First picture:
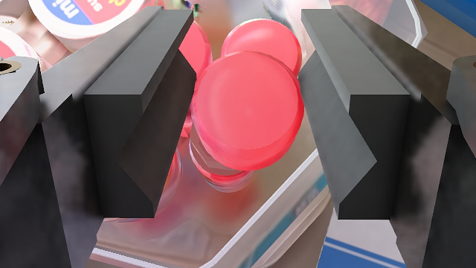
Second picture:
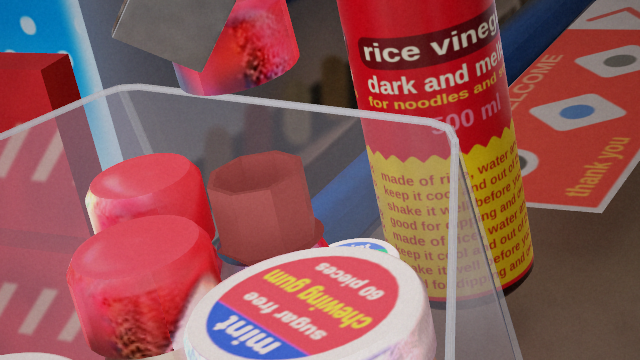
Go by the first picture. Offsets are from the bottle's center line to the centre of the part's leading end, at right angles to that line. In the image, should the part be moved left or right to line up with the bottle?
Left
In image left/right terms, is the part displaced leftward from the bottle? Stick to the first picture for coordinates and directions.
No
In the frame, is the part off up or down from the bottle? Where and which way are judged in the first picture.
down
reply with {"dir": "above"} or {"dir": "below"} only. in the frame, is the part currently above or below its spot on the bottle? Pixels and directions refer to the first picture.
{"dir": "below"}
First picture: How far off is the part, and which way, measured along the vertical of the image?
2.2 mm toward the bottom
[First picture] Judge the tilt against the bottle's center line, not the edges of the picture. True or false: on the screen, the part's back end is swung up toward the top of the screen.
True
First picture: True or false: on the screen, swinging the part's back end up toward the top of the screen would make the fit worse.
True
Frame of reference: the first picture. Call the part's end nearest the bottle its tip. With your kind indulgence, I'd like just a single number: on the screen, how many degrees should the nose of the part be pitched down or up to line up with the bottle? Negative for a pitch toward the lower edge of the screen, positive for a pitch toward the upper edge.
+3°
